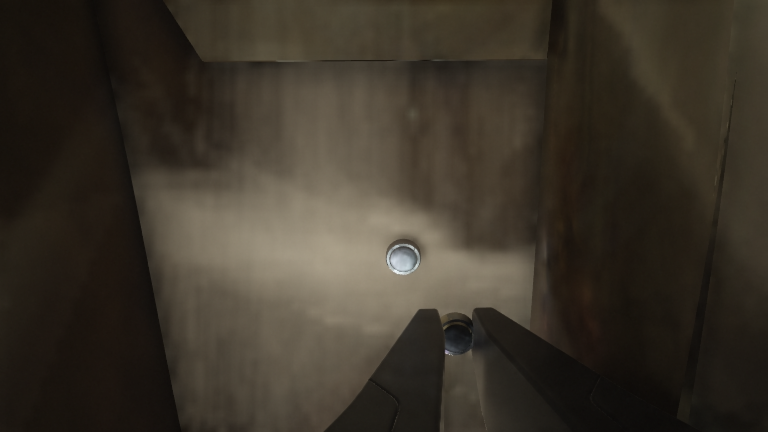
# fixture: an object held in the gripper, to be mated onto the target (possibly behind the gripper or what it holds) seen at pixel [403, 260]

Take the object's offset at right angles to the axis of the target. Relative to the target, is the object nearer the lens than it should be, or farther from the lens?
Farther

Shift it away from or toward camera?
Toward

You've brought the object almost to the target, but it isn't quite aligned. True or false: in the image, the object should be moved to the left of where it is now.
True
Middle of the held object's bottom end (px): [454, 330]
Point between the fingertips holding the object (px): [449, 331]
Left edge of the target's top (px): [385, 262]
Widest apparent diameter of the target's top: 35 px
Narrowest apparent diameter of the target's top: 32 px
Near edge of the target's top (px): [401, 244]
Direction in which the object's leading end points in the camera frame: [0.01, -0.26, 0.97]
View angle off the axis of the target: 23.9 deg
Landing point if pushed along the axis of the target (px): [446, 286]
